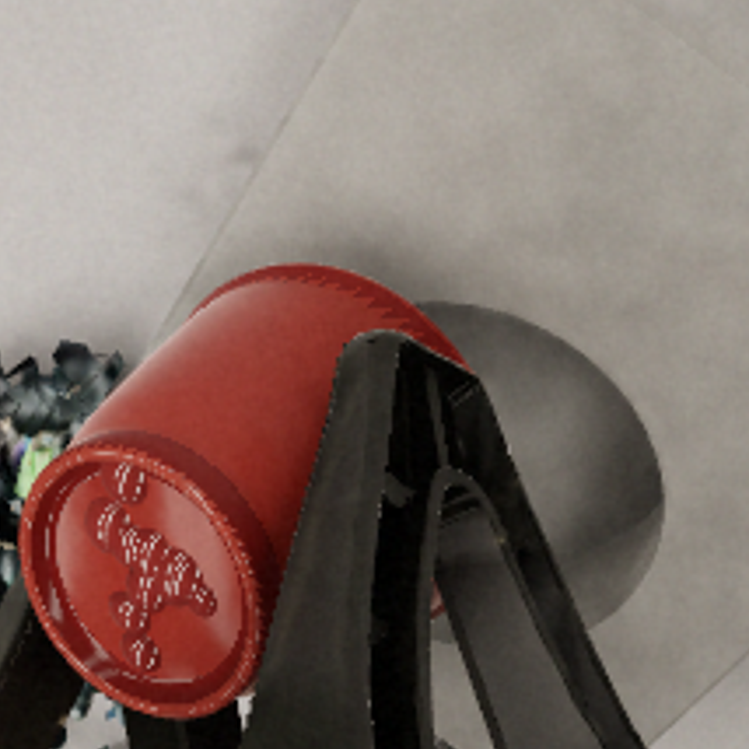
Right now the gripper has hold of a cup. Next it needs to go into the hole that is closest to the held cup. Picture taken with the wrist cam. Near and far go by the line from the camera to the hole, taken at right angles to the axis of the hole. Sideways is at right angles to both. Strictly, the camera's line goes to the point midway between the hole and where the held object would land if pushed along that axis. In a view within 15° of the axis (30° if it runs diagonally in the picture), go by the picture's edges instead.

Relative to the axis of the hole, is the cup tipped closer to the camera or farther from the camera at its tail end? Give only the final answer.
closer

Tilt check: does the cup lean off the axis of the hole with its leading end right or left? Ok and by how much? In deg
right, 12°

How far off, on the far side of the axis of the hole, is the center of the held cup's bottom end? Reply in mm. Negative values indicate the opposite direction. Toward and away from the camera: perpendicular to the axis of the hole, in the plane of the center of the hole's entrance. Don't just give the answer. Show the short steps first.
Leading end at (328, 451), hole at (462, 486)
Gap along the axis ≈ 11.0 mm
Pushed straight in, it lands at (364, 400)
Its miss has a component of 22.9 px closer to the camera
Scale that way ≈ 7.79 px/mm
Offset = 22.9 / 7.79 = 2.9 mm
Answer: -2.9

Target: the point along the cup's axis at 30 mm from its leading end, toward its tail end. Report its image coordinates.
(146, 577)

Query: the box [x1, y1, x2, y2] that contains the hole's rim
[274, 303, 663, 650]

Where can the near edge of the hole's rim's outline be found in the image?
(558, 336)

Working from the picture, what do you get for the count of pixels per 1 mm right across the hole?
9.5

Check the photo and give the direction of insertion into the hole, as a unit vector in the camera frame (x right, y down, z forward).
[0.31, -0.47, 0.83]
